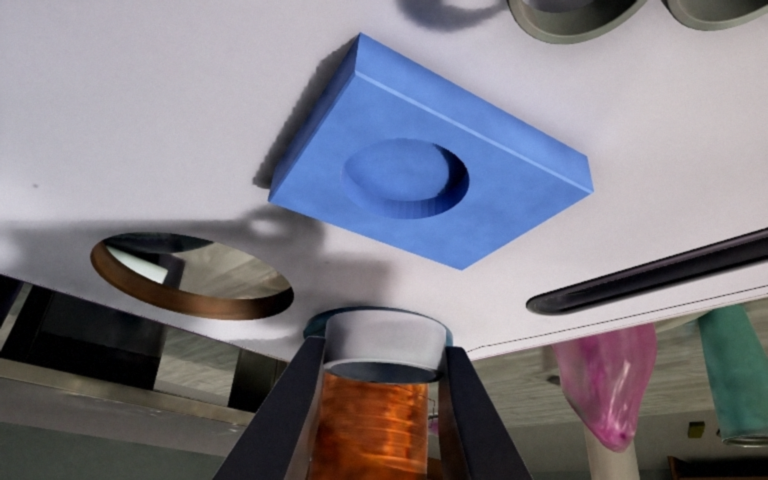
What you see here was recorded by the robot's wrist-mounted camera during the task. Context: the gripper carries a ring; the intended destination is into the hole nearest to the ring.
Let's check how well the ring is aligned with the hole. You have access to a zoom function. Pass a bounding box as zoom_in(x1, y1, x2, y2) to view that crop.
zoom_in(250, 100, 630, 480)
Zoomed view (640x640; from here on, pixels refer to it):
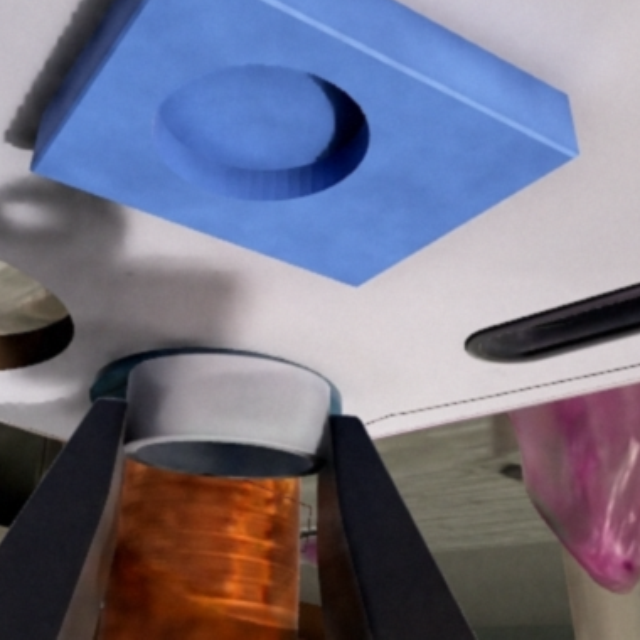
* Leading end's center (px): (229, 384)
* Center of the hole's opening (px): (259, 140)
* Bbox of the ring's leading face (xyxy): [129, 352, 329, 409]
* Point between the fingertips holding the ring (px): (241, 417)
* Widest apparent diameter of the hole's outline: 219 px
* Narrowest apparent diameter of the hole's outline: 136 px
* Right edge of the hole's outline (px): (368, 146)
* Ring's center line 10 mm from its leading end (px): (223, 458)
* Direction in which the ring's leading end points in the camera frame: [0.07, -0.90, 0.44]
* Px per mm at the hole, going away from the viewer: 4.3
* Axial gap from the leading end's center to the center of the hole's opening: 32.7 mm
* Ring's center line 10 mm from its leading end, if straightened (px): (224, 457)
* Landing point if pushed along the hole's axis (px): (242, 186)
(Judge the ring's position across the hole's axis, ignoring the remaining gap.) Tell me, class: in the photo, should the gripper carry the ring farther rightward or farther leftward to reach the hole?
It should carry it farther rightward.
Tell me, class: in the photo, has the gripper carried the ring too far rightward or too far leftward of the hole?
It has carried it too far leftward.
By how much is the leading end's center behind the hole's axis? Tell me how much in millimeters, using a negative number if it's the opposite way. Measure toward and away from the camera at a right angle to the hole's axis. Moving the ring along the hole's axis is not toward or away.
+11.8
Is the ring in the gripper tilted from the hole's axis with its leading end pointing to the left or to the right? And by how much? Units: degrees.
Right, 0.3 degrees
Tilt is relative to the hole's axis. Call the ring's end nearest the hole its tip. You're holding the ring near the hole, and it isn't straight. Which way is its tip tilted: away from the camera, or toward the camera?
toward
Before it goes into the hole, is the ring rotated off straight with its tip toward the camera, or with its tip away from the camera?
It's rotated with its tip toward the camera.
